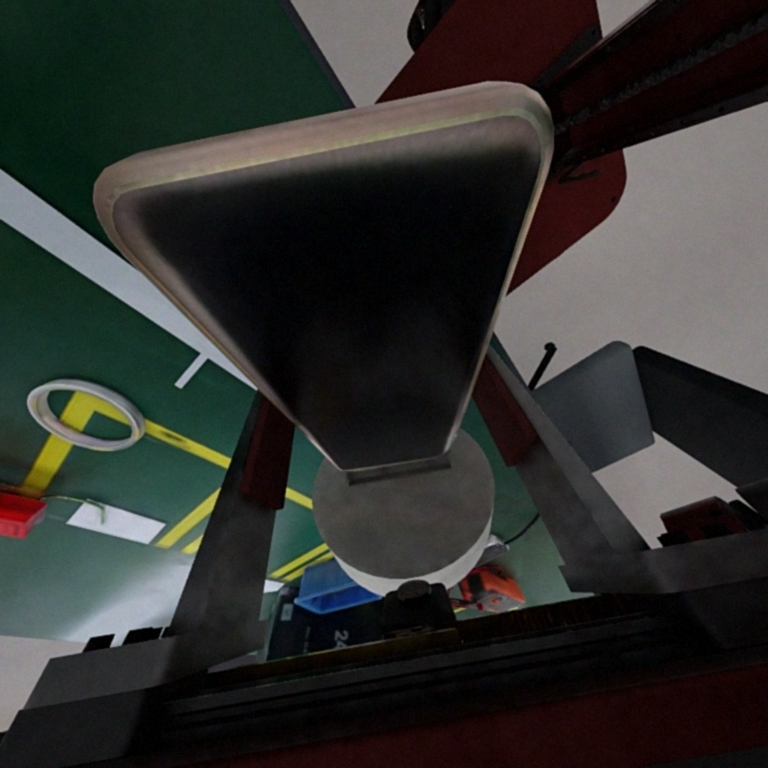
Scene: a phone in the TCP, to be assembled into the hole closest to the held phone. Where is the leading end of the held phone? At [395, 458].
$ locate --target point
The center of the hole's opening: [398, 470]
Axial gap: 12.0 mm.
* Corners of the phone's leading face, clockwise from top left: [349, 460], [439, 444], [443, 457], [350, 473]
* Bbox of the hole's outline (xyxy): [344, 454, 454, 486]
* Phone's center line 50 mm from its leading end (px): [389, 433]
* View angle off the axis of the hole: 37 degrees
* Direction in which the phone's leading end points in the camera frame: [0.12, 0.57, 0.81]
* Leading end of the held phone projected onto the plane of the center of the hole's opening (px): [397, 468]
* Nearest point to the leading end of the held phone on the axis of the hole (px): [396, 460]
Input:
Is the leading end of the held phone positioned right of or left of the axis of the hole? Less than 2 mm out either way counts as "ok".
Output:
ok
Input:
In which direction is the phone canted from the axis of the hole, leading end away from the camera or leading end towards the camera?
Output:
Away
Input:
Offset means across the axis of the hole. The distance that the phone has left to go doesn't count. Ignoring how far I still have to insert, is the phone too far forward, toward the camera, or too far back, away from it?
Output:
It's too far back.
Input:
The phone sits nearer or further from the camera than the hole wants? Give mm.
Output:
Further, 1.6 mm.
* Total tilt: 22 degrees
